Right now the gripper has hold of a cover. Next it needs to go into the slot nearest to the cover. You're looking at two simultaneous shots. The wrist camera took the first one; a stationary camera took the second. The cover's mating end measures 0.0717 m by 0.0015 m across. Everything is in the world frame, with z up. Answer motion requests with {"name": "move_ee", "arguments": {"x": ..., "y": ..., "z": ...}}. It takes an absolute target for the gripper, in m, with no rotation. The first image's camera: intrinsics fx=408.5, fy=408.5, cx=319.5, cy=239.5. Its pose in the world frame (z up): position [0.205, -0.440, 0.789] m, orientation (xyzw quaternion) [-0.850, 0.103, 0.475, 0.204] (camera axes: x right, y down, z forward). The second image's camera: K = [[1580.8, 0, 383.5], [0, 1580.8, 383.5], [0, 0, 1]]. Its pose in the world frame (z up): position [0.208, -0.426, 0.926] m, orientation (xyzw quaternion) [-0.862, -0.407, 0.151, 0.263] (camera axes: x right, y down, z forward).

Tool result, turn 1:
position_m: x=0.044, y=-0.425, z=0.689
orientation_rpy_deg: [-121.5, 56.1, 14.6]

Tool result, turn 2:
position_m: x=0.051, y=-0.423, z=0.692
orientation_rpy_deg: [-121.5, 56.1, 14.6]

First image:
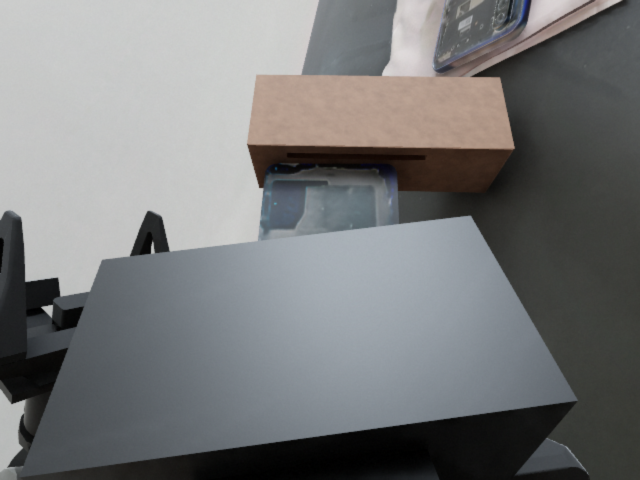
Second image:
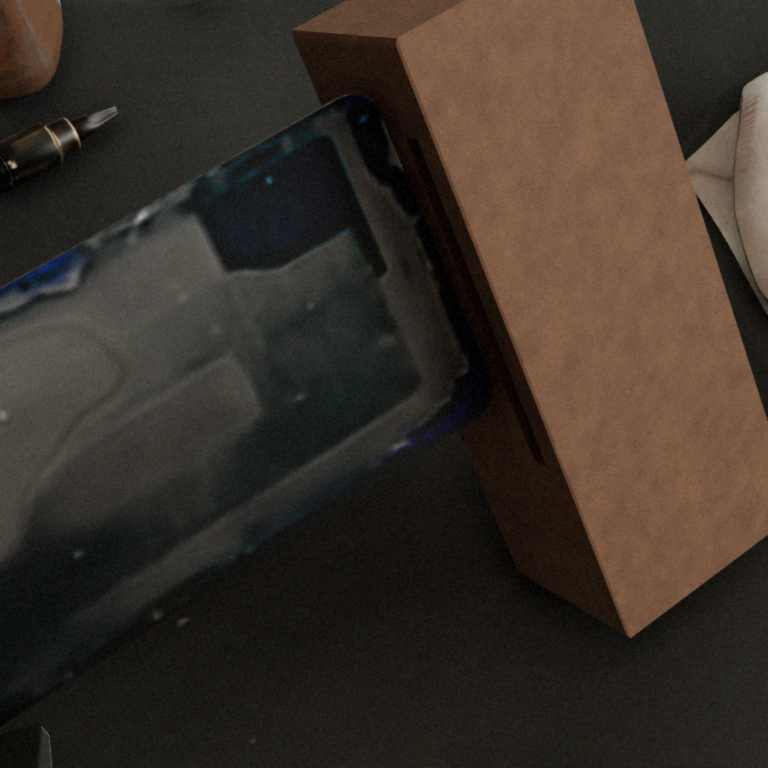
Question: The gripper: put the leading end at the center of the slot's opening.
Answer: {"name": "move_ee", "arguments": {"x": 0.063, "y": -0.422, "z": 0.683}}
